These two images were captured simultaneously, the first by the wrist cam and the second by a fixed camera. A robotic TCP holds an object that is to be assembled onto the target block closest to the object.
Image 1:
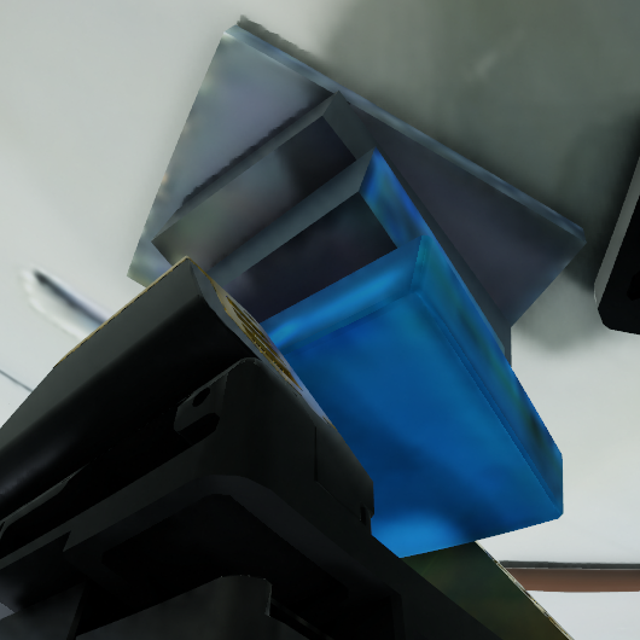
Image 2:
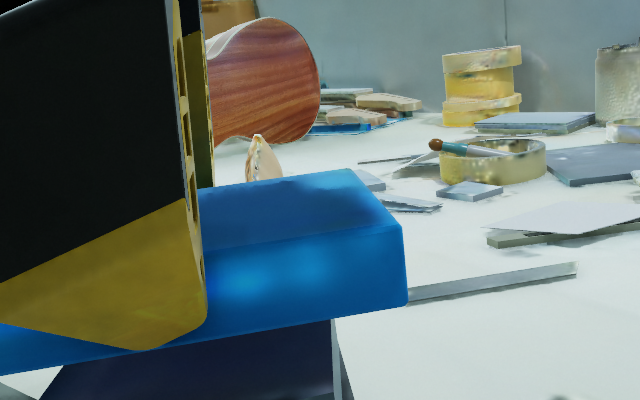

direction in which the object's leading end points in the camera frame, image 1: [0.25, -0.50, 0.83]
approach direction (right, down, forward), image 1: [0.23, -0.51, 0.83]
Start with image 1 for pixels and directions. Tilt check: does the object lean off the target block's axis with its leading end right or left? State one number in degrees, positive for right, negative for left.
+1
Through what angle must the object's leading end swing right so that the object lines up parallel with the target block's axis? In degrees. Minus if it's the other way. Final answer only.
-1
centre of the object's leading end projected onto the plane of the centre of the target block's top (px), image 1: (343, 386)
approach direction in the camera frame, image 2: [0.13, 0.96, 0.23]
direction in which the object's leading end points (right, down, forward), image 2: [0.12, 0.96, 0.24]
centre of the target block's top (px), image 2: (199, 349)
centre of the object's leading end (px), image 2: (191, 289)
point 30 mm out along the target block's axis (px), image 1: (293, 458)
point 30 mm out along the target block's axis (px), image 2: (177, 234)
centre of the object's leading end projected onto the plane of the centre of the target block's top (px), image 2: (200, 337)
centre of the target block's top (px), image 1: (324, 368)
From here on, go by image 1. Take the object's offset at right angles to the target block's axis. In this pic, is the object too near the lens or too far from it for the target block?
Too far
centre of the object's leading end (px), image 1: (332, 424)
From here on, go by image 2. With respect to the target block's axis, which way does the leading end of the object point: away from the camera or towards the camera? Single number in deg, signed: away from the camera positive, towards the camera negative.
+1
